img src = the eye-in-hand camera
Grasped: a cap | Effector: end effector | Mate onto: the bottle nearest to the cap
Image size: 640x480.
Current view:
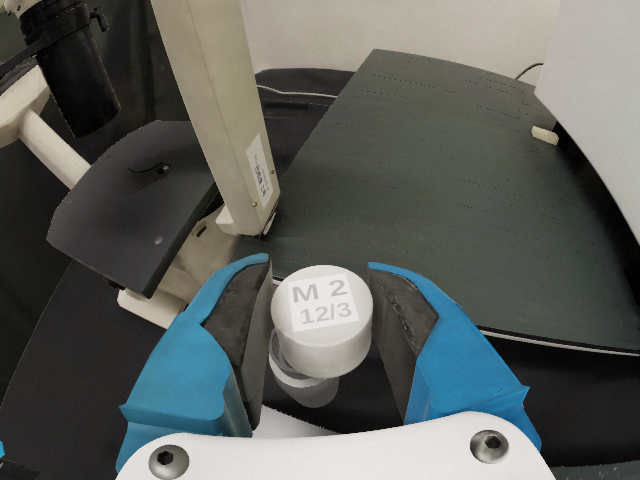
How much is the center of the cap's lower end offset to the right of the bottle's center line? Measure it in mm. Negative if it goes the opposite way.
14.4
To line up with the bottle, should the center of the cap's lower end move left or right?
left
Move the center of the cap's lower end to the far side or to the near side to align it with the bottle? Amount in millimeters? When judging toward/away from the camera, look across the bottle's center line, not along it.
11.5 mm to the far side
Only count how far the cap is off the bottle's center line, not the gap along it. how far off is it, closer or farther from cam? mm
closer, 11.5 mm
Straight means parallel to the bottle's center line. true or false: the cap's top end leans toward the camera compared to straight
false
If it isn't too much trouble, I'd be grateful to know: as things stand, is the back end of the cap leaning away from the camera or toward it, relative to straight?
Away
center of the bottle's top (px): x=297, y=343
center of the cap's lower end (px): x=325, y=336
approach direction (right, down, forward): [0.04, 0.60, 0.80]
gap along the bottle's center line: 36.3 mm
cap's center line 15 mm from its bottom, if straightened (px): x=324, y=325
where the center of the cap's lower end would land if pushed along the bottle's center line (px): x=326, y=356
